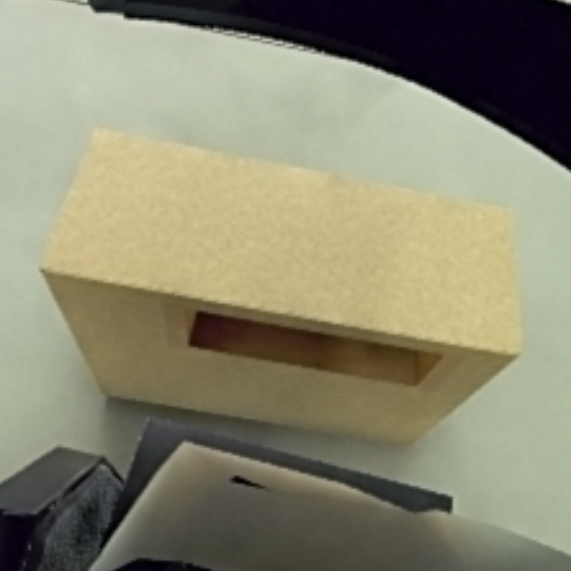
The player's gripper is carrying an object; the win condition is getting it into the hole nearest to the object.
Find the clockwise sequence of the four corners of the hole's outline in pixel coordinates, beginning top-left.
[184, 308], [445, 354], [416, 386], [187, 346]
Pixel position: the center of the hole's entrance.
[309, 350]
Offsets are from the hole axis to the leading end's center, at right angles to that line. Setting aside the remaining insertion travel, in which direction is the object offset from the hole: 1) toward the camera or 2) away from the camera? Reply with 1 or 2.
1
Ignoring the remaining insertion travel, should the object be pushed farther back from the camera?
Yes.
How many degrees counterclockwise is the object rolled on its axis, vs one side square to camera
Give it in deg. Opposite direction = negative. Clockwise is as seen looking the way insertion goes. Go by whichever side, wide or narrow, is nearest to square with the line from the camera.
-7
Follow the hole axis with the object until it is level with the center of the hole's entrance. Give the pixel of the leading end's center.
[312, 332]
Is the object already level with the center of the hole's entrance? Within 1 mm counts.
No
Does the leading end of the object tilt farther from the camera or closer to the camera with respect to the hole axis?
Farther
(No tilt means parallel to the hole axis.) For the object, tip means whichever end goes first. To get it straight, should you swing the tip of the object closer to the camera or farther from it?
closer
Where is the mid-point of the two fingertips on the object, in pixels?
[275, 533]
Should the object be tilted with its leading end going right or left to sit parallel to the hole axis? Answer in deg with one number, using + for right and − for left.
-4
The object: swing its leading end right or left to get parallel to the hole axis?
Left
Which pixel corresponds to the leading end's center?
[293, 471]
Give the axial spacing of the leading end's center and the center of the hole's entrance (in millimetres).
29.9
